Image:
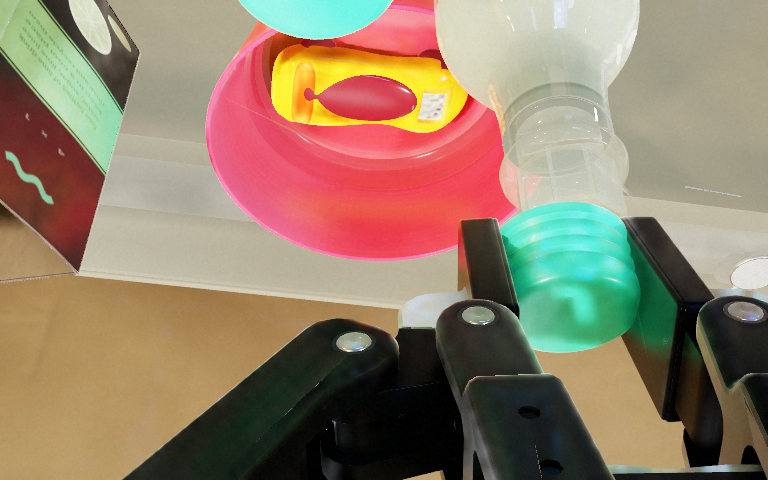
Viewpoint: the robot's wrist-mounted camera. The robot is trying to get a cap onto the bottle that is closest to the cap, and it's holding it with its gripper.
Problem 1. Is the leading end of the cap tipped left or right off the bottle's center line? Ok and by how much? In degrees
0.1° left

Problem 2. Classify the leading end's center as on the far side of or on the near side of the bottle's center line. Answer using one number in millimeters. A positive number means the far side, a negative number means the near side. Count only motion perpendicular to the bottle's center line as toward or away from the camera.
+0.5

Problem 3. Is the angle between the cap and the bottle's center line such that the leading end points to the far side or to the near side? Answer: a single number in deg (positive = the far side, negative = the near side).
-2.4

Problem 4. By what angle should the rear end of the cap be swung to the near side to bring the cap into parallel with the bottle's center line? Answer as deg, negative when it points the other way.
+2.4

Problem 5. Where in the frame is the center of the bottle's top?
[574, 230]

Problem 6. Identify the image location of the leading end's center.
[558, 244]

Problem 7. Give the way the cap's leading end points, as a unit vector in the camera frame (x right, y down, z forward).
[-0.01, -0.78, 0.63]

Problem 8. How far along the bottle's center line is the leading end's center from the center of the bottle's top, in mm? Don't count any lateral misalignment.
2.3 mm

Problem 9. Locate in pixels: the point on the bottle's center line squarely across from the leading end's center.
[576, 239]

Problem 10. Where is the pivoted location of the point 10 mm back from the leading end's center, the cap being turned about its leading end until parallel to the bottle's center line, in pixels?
[565, 285]

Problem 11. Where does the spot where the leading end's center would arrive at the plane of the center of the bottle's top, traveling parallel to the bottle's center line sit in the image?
[556, 234]
